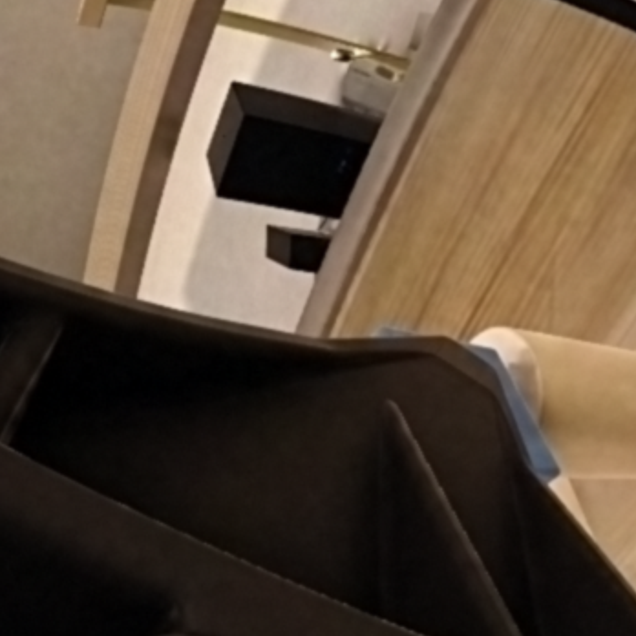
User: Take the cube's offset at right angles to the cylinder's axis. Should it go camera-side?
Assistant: No.

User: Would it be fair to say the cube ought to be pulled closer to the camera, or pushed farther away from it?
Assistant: pushed

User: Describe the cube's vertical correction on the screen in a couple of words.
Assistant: Move it up

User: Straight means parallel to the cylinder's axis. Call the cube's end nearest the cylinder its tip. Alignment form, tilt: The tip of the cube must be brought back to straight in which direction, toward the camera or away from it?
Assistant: The tip must be brought back 15° toward the camera.

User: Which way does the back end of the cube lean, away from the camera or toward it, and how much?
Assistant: Toward the camera, 15 degrees.
